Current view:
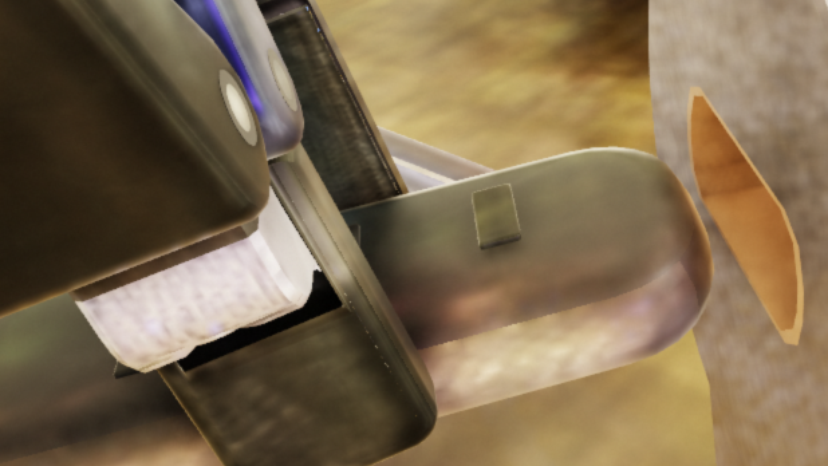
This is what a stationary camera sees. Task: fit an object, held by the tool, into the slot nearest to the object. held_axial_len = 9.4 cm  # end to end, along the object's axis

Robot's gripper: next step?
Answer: Swing the object's back end 5 degrees toward the top of the picture and 7 degrees nearer to the camera, pivoting on its leading end. Shift the object 1.3 mm toward the top of the picture and 7.5 mm nearer to the camera. Then push it straight in.
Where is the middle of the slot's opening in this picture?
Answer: (738,204)
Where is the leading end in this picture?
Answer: (700,222)
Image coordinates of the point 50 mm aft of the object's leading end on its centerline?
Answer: (300,329)
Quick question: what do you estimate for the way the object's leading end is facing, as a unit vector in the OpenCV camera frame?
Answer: [0.96, -0.25, 0.11]
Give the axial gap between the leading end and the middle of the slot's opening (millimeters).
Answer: 3.1 mm
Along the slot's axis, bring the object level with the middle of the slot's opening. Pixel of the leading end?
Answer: (724,218)
